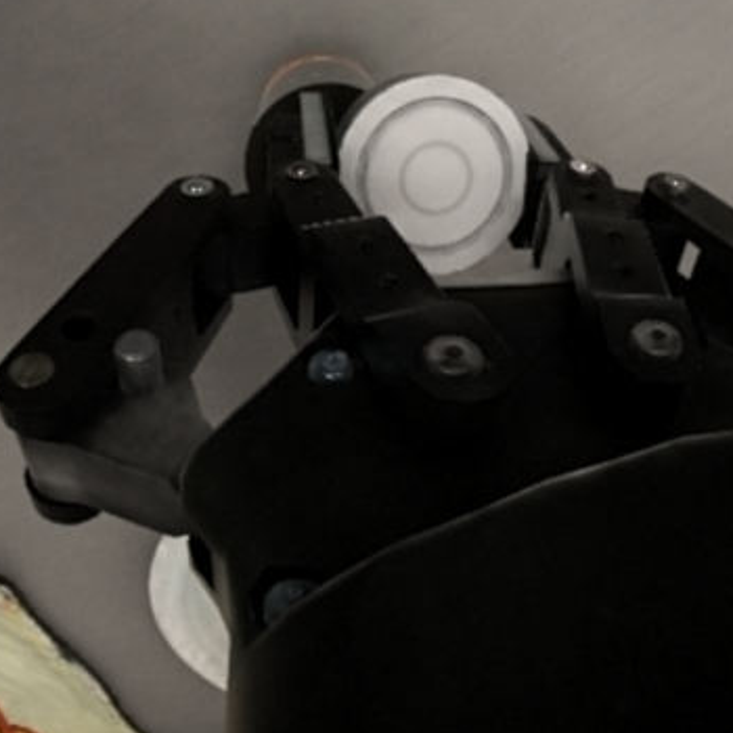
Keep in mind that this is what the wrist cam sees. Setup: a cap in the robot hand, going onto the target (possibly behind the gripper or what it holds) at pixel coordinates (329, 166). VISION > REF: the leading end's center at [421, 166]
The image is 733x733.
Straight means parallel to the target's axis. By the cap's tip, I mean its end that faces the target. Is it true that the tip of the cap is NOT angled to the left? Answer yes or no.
no
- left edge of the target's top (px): [243, 166]
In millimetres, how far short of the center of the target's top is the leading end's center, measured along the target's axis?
Unclear when looking along the axis: about 9 to 26 mm. A side view would help.
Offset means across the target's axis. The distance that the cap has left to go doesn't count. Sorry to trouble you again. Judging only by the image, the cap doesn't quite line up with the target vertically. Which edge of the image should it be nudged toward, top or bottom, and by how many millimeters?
Bottom, 4.4 mm
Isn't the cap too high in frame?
Yes
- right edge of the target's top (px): [414, 166]
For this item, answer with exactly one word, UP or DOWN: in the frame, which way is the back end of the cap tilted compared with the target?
UP
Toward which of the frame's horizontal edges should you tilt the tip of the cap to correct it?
Toward the top edge
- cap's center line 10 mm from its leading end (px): [433, 175]
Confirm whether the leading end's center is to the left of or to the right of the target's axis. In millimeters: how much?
19.2 mm right
